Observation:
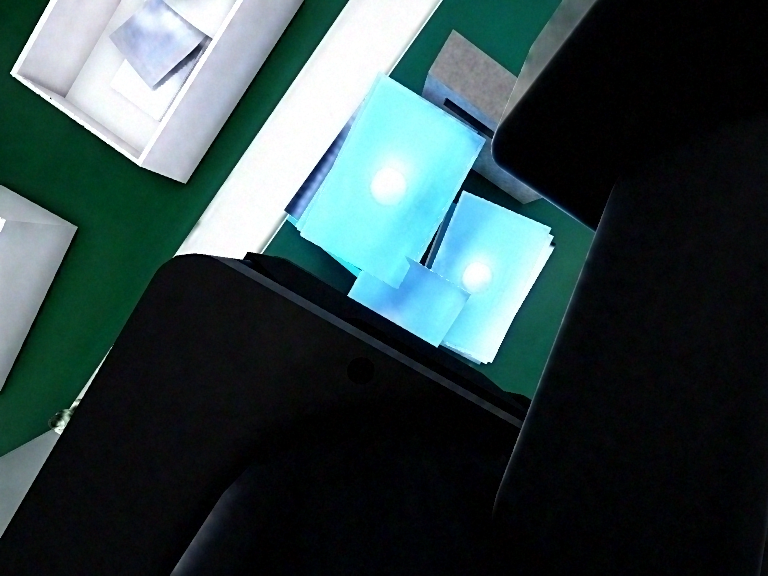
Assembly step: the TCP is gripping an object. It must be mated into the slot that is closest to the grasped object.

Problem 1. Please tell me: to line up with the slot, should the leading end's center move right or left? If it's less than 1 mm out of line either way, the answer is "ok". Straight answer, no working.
left
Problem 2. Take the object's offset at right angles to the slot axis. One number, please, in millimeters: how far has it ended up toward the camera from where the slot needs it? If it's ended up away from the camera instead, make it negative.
-1.7 mm
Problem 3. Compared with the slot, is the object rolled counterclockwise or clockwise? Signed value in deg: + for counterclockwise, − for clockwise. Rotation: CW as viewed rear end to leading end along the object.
1
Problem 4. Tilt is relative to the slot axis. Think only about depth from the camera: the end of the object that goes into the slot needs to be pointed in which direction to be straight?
Away from the camera
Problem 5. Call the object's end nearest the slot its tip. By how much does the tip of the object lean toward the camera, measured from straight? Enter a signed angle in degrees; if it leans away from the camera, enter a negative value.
2°
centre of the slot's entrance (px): (494, 136)
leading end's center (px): (426, 267)
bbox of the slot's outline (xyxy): [442, 96, 546, 173]
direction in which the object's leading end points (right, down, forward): [0.50, -0.86, -0.12]
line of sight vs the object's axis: 88°
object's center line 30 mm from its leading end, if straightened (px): (396, 314)
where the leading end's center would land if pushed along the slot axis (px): (503, 144)
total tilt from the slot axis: 2°
